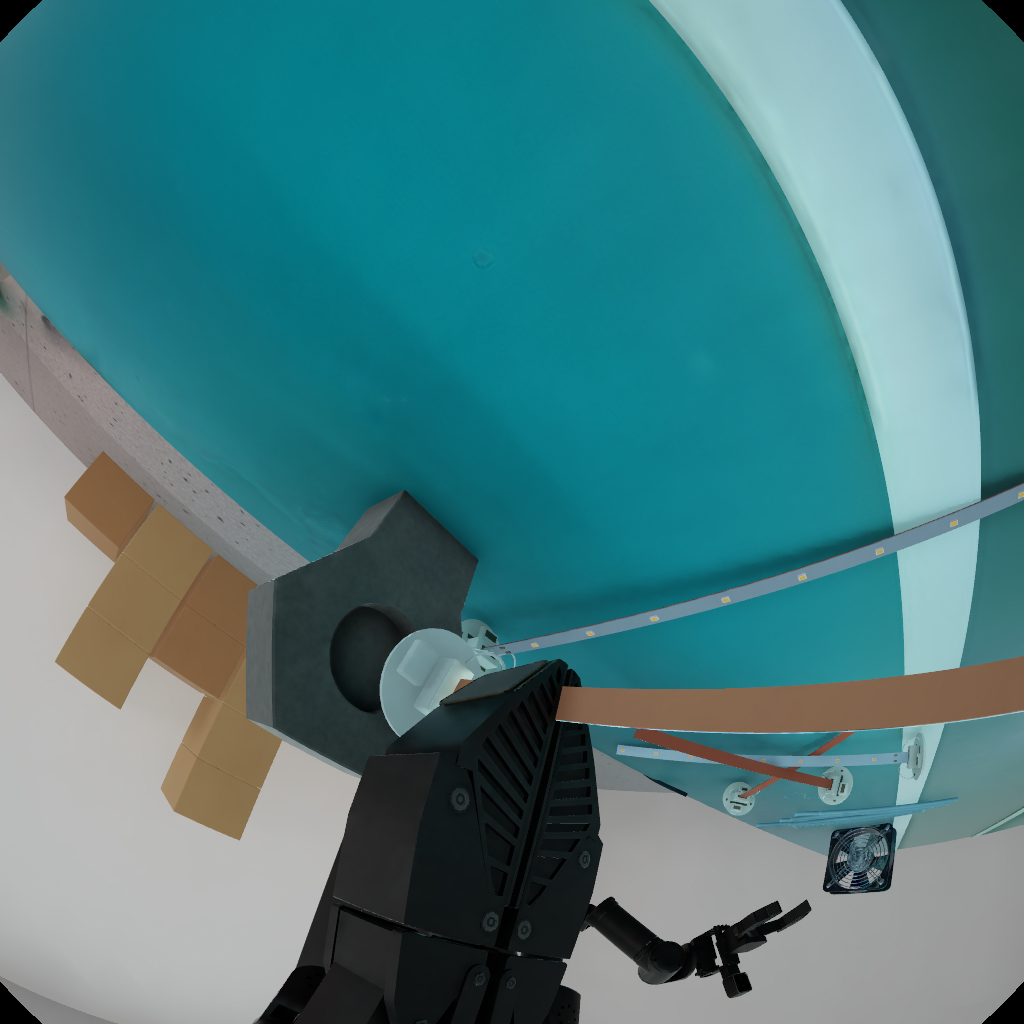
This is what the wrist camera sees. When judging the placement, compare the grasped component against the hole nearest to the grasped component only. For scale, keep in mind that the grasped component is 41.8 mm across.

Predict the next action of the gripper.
Tilt the grasped component's tail end 4° up in the image and 4° away from the camera, pivoting on its leading end. Shift the grasped component 11.3 mm up in the image and 3.4 mm towards the camera. Then push it straight in.
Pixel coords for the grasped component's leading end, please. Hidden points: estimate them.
(432, 688)
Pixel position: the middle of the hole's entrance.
(379, 658)
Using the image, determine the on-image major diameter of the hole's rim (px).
112 px
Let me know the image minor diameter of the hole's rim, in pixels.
94 px
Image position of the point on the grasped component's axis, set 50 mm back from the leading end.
(540, 700)
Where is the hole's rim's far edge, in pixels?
(424, 659)
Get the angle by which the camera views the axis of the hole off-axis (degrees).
33°
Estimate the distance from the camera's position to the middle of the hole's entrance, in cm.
18.9 cm
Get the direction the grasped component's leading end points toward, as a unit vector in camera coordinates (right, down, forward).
[-0.69, 0.21, 0.69]
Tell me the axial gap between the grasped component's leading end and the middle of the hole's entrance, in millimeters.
27.9 mm
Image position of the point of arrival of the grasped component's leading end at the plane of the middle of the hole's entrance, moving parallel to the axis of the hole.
(388, 687)
